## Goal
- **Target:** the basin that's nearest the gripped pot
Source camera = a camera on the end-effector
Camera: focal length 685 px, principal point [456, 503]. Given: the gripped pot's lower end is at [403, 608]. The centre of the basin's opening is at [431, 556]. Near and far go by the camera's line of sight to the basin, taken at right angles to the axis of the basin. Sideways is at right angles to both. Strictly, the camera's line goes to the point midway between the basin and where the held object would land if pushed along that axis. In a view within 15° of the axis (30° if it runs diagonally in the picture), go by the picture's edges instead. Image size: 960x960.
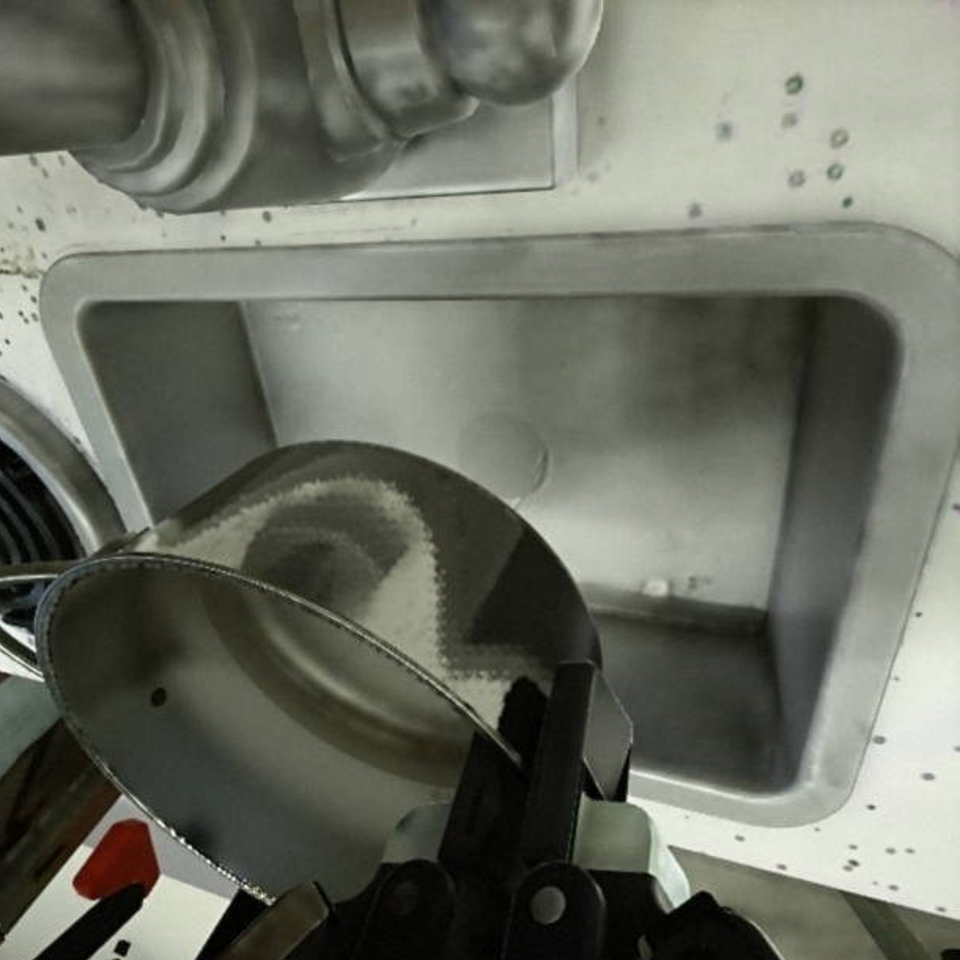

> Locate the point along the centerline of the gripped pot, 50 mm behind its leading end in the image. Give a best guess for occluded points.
[310, 753]
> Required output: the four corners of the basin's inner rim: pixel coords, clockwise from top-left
[60, 299], [923, 292], [796, 809], [211, 674]
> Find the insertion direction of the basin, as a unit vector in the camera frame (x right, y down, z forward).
[0.35, -0.52, 0.78]
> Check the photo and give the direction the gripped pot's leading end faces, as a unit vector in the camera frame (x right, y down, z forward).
[0.37, -0.55, 0.75]
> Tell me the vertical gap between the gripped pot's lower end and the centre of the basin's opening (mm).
24.0 mm
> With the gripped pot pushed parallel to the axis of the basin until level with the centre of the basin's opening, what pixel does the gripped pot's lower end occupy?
[434, 558]
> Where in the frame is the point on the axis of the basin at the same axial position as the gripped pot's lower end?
[399, 605]
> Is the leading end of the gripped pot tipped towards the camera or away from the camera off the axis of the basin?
towards
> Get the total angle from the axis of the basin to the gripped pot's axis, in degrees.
3°
